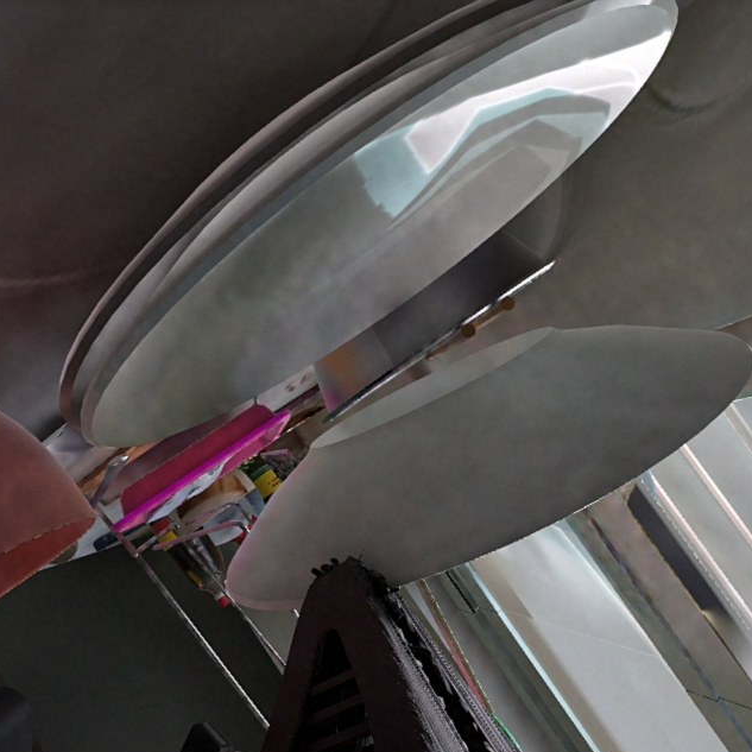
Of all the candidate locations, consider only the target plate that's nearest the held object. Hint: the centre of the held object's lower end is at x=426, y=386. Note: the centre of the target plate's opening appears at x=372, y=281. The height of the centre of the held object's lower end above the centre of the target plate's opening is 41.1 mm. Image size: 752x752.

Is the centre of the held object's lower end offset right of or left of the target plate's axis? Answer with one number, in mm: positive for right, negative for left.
-6.2
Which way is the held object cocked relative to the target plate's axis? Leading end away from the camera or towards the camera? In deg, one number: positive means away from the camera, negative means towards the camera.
-3
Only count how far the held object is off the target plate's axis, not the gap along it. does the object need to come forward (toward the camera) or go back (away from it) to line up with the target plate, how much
forward, 32.3 mm
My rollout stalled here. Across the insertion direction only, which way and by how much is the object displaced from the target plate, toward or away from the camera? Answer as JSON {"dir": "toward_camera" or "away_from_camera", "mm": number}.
{"dir": "away_from_camera", "mm": 32.3}
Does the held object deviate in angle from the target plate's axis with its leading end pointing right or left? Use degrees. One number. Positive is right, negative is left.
+8
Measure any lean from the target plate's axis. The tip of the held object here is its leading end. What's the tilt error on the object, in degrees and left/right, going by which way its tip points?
8° right
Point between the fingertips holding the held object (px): x=344, y=572
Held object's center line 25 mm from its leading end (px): x=454, y=441
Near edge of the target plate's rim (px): x=316, y=182
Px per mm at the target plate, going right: 3.0
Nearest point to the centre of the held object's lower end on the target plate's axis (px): x=442, y=379
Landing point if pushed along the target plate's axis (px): x=367, y=303
